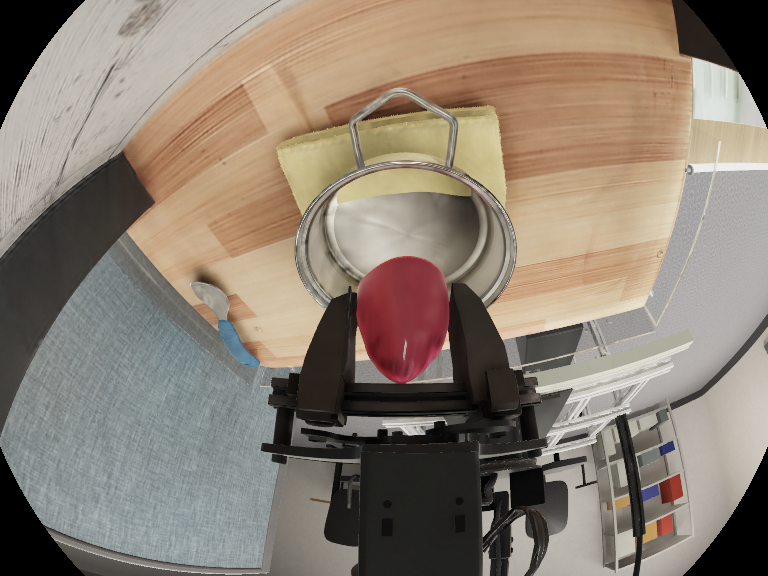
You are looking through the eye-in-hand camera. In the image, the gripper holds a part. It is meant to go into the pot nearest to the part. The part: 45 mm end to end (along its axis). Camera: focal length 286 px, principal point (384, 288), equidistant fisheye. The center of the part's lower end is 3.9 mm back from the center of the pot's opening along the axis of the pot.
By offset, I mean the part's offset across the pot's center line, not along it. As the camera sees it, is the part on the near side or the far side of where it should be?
the far side

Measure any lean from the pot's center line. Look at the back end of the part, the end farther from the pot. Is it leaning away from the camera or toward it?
Away

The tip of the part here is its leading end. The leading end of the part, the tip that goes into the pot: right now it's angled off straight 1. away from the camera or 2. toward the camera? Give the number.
2

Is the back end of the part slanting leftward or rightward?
It slants rightward.

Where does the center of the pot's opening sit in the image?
(404, 270)

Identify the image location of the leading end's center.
(403, 288)

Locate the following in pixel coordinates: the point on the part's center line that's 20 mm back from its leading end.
(404, 327)

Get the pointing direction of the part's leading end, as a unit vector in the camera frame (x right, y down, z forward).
[0.01, -0.80, 0.60]

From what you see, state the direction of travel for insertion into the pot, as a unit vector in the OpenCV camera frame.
[0.08, -0.71, 0.70]

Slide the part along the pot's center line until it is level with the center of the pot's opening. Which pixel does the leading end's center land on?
(403, 282)

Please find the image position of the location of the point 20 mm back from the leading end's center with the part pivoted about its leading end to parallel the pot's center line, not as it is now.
(401, 324)
